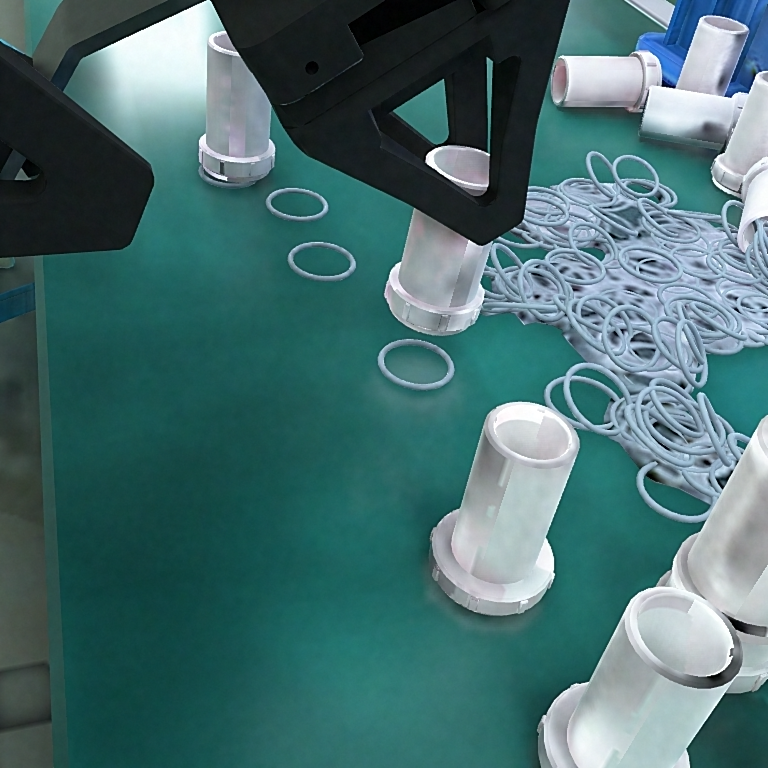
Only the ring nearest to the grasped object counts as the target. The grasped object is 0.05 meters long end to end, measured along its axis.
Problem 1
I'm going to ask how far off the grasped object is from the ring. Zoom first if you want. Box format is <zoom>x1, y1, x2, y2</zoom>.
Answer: <zoom>230, 70, 570, 410</zoom>
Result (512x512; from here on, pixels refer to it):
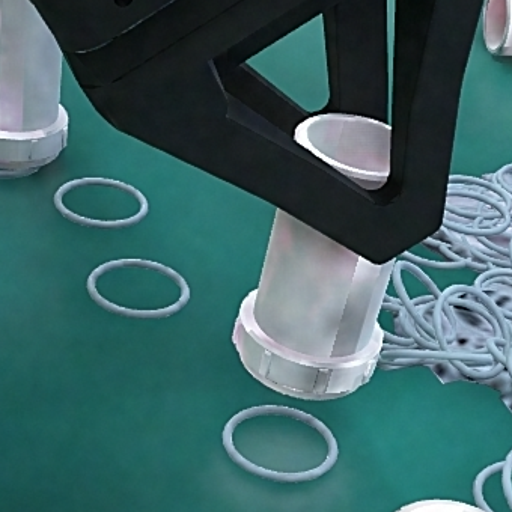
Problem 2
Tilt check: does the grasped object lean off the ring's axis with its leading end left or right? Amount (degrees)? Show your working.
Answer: Leading end at (301, 362)
50 mm back along its center line: (360, 145)
If it were straight, that would be at (347, 142)
The difference has a component of 13.9 px right
At about 5.42 px/mm, that's 13.9 / 5.42 = 2.6 mm
Its top leans asin(2.6 / 50) = 3° that way, so its leading end points left
Answer: 3° left
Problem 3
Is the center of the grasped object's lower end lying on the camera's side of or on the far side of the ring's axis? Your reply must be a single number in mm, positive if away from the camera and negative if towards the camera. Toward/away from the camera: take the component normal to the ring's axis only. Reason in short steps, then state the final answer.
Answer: Leading end at (301, 362), ring at (281, 439)
Gap along the axis ≈ 12.0 mm
Pushed straight on, it lands at (291, 408)
Its miss has a component of 33.1 px away from the camera
Scale that way ≈ 2.85 px/mm
Offset = 33.1 / 2.85 = 11.6 mm
Answer: 11.6
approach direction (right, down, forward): [-0.14, 0.76, 0.63]
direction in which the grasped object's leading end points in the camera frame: [-0.19, 0.75, 0.64]
